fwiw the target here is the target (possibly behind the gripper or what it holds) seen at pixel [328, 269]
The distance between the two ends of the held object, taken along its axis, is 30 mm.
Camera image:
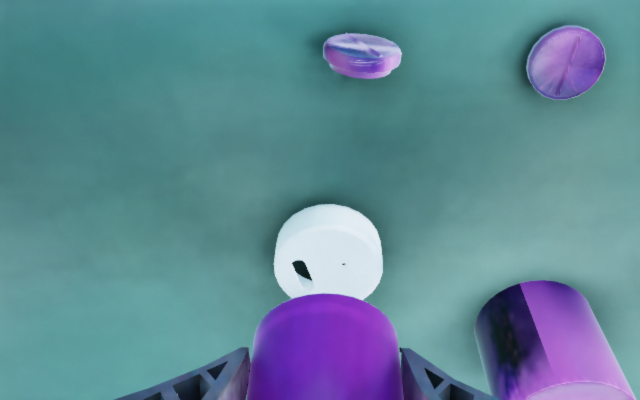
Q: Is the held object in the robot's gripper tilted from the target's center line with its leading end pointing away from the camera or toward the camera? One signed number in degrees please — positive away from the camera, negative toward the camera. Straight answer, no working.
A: -5.3
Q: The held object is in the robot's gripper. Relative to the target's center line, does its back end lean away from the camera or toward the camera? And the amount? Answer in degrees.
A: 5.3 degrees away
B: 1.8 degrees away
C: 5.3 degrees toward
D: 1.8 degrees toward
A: A
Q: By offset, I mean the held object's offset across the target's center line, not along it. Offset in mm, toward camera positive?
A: -4.1 mm
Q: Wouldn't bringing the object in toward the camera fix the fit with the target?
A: Yes
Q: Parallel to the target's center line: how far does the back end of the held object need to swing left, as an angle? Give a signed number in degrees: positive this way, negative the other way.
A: 0.3
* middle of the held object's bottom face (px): [325, 342]
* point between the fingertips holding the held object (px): [326, 390]
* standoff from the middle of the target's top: 17.1 mm
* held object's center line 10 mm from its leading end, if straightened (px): [325, 383]
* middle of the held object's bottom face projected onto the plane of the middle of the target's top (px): [326, 285]
